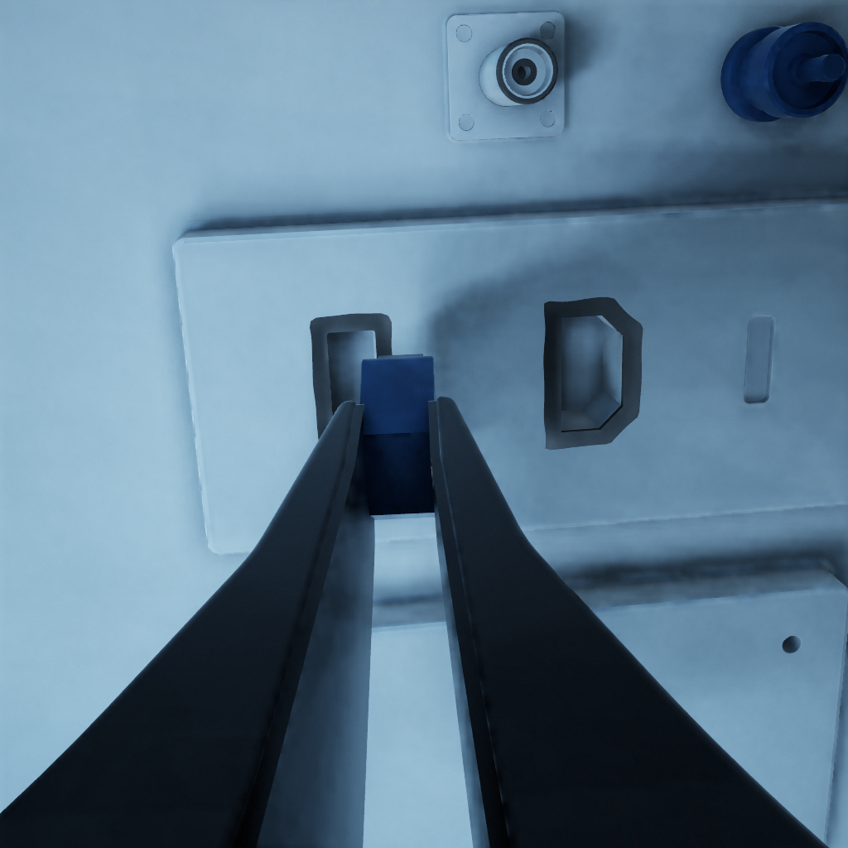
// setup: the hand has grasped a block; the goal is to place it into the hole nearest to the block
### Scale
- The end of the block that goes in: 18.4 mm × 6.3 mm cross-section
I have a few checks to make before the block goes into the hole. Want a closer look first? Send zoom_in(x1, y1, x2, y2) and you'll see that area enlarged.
zoom_in(230, 290, 520, 580)
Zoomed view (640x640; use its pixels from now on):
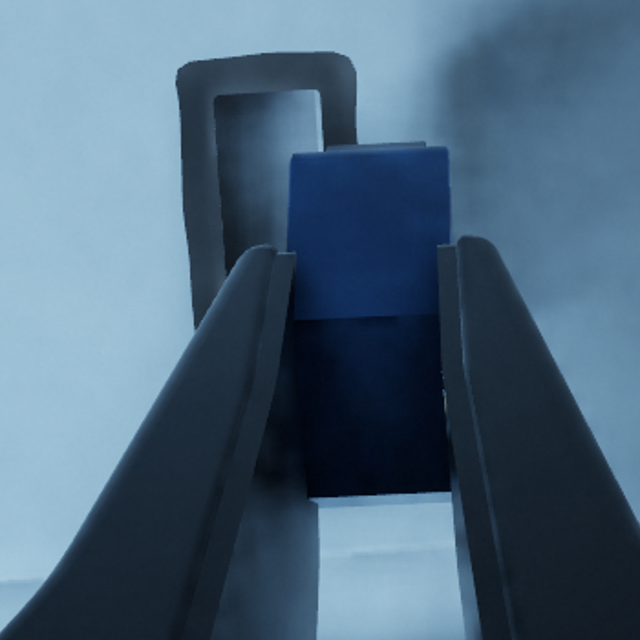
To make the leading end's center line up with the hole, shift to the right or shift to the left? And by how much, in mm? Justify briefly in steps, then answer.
Leading end at [383, 285], hole at [275, 228]
Gap along the axis ≈ 12.6 mm
Pushed straight in, it lands at [368, 232]
Its miss has a component of 90.7 px to the right
Scale that way ≈ 14.41 px/mm
Offset = 90.7 / 14.41 = 6.3 mm
Answer: Left, 6.3 mm
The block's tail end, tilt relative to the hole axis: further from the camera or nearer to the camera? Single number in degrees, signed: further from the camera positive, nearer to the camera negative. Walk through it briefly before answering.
If it were straight, the block would be seen about 18° from end-on
It's seen about 14° from end-on
Its tail end leans 18 - 14 = 4° nearer to the camera, so its leading end points further from the camera
Answer: -4
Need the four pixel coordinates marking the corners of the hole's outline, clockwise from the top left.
[211, 94], [321, 87], [336, 357], [230, 364]
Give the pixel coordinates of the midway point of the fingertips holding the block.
[362, 283]
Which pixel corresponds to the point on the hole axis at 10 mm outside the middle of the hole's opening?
[280, 269]
